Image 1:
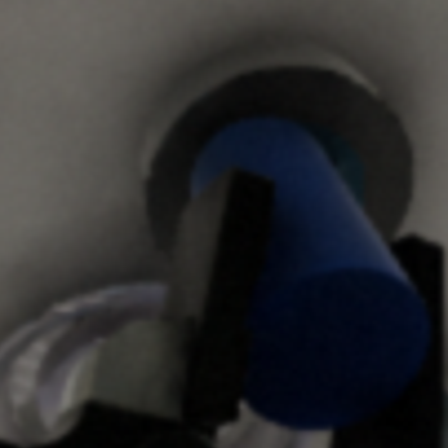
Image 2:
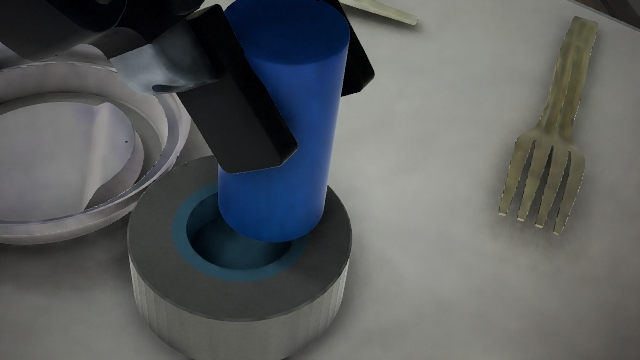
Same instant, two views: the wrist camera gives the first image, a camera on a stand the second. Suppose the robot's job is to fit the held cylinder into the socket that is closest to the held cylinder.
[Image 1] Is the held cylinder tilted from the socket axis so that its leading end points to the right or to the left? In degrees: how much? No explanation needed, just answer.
left, 1°

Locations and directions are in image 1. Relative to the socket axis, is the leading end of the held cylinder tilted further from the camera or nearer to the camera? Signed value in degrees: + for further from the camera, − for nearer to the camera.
+1

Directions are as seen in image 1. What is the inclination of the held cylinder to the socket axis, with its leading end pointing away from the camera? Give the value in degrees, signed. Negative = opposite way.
+1

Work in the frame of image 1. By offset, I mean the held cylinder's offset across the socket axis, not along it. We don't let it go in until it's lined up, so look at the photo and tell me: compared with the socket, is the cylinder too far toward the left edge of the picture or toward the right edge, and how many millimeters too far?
Toward the left edge, 3.8 mm

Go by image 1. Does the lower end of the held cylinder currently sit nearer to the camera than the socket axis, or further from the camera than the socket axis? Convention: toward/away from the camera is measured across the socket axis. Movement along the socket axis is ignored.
nearer

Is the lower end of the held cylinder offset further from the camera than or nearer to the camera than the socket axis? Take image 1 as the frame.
nearer

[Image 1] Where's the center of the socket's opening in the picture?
(286, 197)

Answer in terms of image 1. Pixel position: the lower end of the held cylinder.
(260, 180)

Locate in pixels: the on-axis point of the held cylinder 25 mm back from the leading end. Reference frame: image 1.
(284, 236)

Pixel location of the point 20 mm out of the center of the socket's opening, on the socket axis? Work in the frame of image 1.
(306, 242)

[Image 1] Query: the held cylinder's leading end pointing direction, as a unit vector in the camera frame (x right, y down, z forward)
[-0.25, -0.43, 0.87]

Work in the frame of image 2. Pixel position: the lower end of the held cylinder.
(271, 202)

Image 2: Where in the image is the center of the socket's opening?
(241, 227)

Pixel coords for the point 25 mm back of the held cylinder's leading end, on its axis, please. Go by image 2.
(277, 137)

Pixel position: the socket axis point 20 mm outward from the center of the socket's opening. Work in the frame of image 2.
(242, 176)

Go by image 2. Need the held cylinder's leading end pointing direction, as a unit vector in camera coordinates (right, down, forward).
[-0.11, 0.70, 0.71]

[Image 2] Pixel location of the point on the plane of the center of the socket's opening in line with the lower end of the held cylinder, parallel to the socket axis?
(270, 213)

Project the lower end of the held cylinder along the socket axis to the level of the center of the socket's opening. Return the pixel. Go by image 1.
(257, 172)
